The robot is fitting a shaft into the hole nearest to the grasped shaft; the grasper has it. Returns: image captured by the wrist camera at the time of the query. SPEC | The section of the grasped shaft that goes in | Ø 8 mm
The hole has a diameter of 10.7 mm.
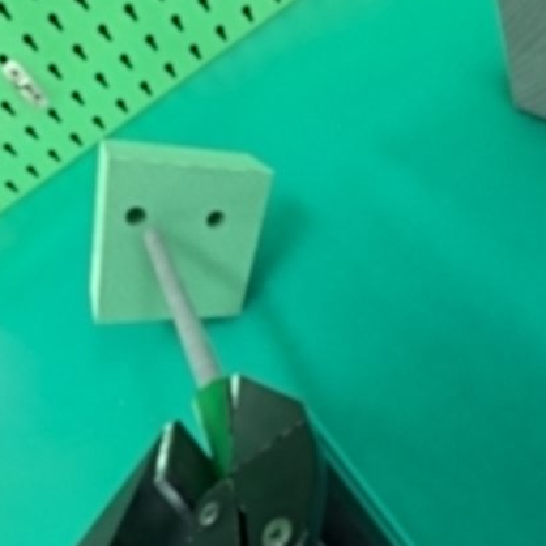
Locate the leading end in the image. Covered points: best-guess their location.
[151, 231]
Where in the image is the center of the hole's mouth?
[136, 216]
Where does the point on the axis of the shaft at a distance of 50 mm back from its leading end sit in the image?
[178, 299]
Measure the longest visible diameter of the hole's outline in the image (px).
23 px
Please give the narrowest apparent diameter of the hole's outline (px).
20 px
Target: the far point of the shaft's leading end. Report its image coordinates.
[153, 236]
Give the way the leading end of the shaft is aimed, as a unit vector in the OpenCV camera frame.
[-0.34, -0.52, 0.78]
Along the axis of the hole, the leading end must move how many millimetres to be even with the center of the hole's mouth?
12 mm
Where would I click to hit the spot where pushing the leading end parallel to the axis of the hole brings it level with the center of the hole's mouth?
[146, 221]
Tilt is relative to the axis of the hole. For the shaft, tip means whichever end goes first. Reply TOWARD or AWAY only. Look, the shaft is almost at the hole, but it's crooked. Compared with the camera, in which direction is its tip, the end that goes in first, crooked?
TOWARD
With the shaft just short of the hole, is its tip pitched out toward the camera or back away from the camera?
Out toward the camera
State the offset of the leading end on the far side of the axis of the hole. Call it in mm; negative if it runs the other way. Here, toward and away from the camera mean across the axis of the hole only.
+5
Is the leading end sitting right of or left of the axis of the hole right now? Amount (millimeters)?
Right, 4 mm
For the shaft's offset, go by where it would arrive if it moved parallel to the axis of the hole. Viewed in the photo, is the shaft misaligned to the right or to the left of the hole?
Right
